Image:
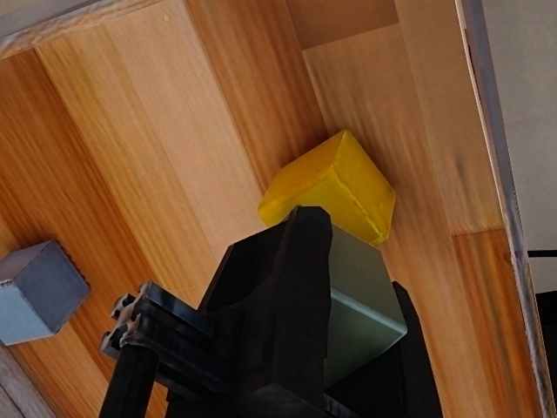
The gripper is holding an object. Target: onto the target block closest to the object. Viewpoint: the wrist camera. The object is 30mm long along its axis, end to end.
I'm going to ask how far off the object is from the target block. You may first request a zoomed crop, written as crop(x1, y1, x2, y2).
crop(180, 80, 430, 330)
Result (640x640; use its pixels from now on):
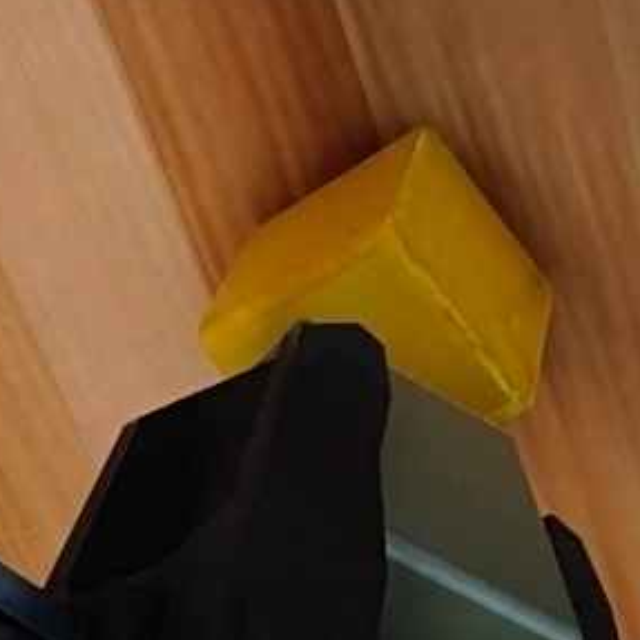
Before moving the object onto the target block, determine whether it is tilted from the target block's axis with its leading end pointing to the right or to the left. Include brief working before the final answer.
Leading end at (324, 464)
10 mm back along its center line: (335, 528)
If it were straight, that would be at (303, 523)
The difference has a component of 32.1 px to the right
At about 9.93 px/mm, that's 32.1 / 9.93 = 3.2 mm
Its back end leans asin(3.2 / 10) = 19° that way, so its leading end points to the left
Answer: left
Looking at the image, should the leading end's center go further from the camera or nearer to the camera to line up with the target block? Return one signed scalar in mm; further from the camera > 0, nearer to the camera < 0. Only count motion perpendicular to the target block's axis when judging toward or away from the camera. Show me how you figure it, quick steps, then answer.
Leading end at (324, 464), target block at (358, 377)
Gap along the axis ≈ 18.0 mm
Pushed straight on, it lands at (358, 373)
Its miss has a component of 3.1 px nearer to the camera
Scale that way ≈ 7.01 px/mm
Offset = 3.1 / 7.01 = 0.4 mm
Answer: 0.4
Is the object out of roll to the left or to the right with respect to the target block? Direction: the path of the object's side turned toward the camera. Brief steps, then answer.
Across its leading end, its midline runs from (243, 550) to (412, 372)
Matched to the target block, that would run from (219, 535) to (436, 390)
So it's rolled about 14° to the left
Answer: left
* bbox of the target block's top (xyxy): [190, 225, 532, 509]
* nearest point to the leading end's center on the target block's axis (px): (324, 468)
